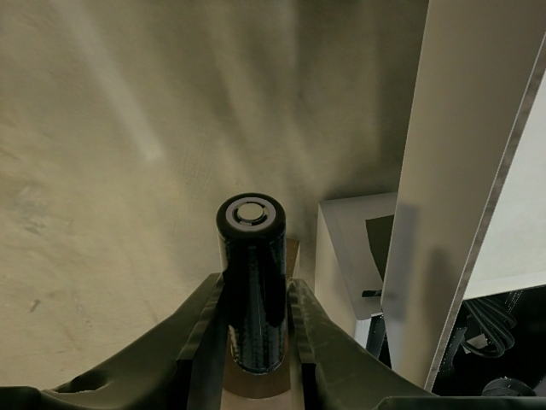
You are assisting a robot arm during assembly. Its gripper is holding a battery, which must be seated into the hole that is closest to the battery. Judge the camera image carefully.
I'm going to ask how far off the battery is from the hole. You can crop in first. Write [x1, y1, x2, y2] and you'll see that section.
[140, 160, 390, 410]
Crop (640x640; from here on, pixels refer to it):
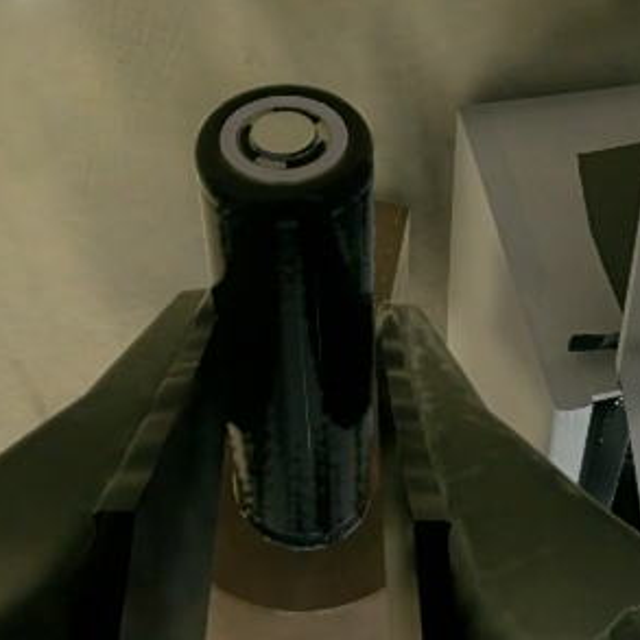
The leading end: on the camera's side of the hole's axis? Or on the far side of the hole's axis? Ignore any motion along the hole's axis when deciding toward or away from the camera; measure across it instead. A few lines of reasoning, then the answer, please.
Leading end at (304, 491), hole at (305, 474)
Gap along the axis ≈ 10.5 mm
Pushed straight in, it lands at (307, 530)
Its miss has a component of 55.9 px towards the camera
Scale that way ≈ 6.21 px/mm
Offset = 55.9 / 6.21 = 9.0 mm
Answer: Camera's side
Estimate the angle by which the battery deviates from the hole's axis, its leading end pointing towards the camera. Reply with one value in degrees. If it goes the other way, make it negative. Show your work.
If it were straight, the battery would be seen about 31° from end-on
It's seen about 32° from end-on
Its rear end leans 32 - 31 = 1° away from the camera, so its leading end points towards the camera
Answer: 1
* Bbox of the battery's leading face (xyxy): [237, 434, 371, 553]
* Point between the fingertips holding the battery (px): (295, 290)
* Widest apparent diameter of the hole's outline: 144 px
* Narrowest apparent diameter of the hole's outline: 130 px
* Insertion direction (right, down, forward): [0.02, 0.74, 0.67]
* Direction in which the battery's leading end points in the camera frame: [0.01, 0.76, 0.65]
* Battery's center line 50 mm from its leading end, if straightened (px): (284, 248)
